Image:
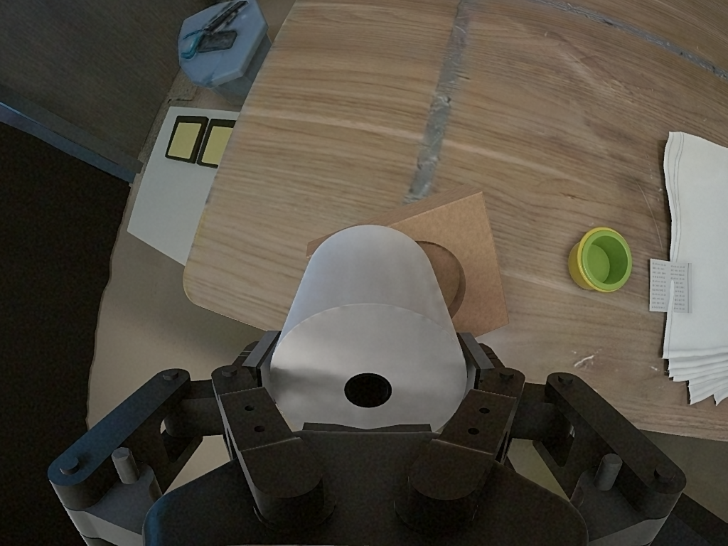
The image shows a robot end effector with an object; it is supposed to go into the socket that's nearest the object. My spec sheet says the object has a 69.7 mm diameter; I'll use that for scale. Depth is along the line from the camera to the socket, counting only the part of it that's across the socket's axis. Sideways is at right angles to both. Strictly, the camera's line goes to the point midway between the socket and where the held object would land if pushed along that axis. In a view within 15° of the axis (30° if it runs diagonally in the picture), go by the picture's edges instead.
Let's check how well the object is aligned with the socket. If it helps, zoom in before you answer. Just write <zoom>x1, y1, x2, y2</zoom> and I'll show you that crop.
<zoom>150, 130, 540, 520</zoom>
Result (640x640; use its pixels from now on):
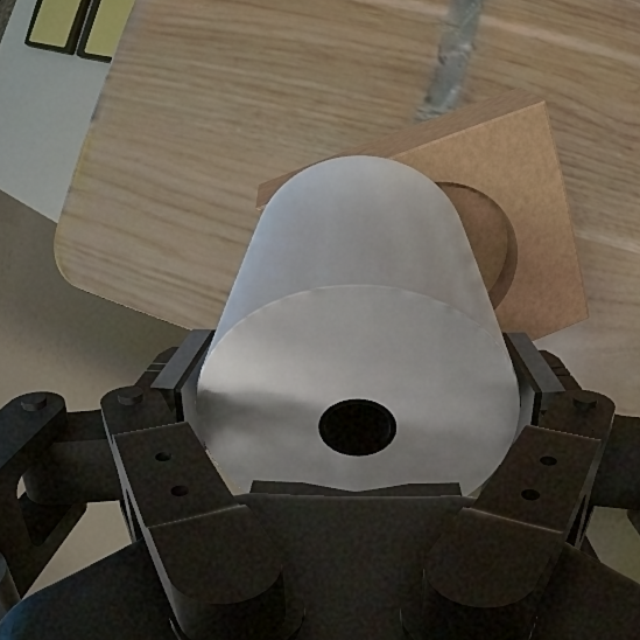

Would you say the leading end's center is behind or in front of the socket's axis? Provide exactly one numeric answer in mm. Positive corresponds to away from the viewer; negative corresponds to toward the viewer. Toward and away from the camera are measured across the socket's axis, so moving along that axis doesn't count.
-29
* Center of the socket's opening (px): (432, 267)
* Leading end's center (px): (360, 258)

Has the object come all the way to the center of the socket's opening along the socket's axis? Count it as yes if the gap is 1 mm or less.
No
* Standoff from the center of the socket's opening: 28 mm
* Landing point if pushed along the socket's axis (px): (351, 224)
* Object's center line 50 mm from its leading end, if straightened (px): (381, 345)
